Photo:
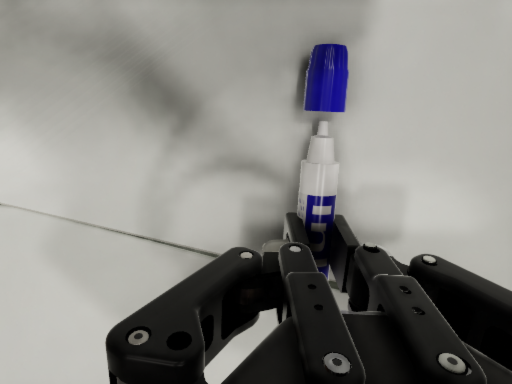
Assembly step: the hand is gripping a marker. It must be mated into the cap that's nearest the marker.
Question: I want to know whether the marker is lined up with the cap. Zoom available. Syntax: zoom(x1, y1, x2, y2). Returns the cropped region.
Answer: zoom(270, 100, 390, 220)
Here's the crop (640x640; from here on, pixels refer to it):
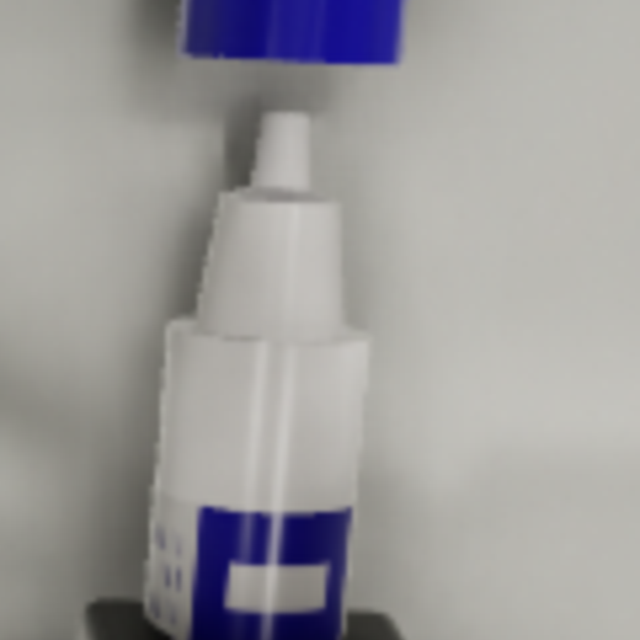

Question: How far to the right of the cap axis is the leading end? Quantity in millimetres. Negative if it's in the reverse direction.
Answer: 0.3

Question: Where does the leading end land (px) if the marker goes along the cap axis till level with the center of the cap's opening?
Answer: x=291, y=61

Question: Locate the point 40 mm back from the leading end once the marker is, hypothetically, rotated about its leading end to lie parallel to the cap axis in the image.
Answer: x=243, y=565

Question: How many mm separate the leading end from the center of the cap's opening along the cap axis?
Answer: 4.4 mm

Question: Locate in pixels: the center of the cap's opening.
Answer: x=287, y=61

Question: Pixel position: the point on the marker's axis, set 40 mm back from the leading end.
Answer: x=246, y=567

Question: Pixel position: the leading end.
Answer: x=286, y=114
